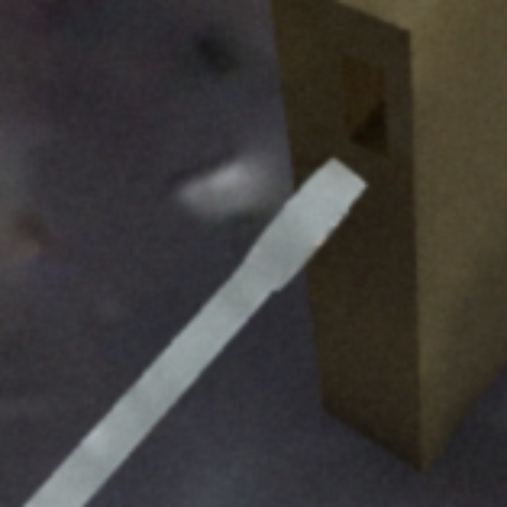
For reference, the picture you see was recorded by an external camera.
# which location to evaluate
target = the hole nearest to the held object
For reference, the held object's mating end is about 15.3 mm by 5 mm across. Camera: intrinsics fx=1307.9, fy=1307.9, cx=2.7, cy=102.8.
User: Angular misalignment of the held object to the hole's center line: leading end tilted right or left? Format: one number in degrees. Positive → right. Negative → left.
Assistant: 0.3

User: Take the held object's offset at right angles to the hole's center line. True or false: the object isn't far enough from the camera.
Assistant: False

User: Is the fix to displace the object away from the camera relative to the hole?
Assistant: No

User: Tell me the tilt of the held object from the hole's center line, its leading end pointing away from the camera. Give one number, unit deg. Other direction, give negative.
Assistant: 0.4

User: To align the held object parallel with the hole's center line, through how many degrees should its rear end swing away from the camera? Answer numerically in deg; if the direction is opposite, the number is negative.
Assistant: 0.4

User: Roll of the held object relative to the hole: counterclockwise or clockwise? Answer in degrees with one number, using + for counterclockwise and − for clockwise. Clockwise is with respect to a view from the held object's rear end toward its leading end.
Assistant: -22.6

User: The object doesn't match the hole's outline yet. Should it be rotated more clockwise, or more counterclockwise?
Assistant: It should be rotated more counterclockwise.

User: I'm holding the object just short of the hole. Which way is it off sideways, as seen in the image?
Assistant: Right.

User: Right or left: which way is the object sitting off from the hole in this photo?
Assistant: right

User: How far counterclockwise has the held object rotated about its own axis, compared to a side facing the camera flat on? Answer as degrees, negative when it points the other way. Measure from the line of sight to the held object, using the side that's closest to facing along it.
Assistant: 3.6

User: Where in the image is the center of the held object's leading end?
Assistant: (341, 184)

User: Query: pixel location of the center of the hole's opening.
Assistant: (364, 106)

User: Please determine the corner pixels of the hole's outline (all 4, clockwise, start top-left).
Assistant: (340, 50), (383, 69), (388, 159), (347, 140)

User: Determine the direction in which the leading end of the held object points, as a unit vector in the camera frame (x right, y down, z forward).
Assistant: [0.68, -0.63, 0.37]

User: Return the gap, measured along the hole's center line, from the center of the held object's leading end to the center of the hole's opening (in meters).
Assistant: 0.007 m

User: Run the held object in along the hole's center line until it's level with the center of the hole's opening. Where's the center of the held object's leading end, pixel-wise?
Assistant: (376, 144)

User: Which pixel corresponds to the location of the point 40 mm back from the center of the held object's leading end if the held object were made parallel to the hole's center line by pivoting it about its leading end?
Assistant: (122, 432)

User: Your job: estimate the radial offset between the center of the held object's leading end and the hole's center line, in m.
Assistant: 0.006 m
